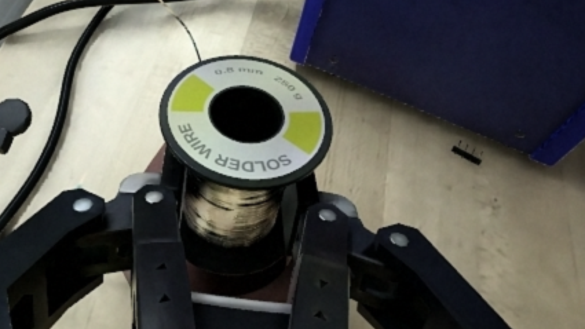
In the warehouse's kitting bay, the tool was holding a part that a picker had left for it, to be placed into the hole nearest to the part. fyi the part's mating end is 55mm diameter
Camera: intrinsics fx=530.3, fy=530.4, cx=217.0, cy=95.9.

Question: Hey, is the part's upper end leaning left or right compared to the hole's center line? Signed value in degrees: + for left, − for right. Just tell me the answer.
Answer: 0
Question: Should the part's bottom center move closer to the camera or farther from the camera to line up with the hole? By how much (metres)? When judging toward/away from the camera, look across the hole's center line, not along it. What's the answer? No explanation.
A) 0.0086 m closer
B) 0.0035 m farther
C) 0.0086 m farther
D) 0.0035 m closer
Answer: D
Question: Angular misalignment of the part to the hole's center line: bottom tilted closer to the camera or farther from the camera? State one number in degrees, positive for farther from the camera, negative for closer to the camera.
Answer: -8
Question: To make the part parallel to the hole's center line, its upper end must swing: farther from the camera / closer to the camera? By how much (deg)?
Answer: closer, 8°
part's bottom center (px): [229, 207]
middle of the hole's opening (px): [226, 221]
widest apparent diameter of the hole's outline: 145 px
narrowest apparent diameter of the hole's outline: 137 px
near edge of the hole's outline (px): [213, 294]
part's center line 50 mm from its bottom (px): [245, 122]
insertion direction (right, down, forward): [-0.06, 0.59, 0.80]
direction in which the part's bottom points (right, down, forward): [-0.09, 0.69, 0.72]
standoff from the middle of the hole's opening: 0.0048 m
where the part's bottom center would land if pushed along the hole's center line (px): [228, 213]
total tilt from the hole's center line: 8°
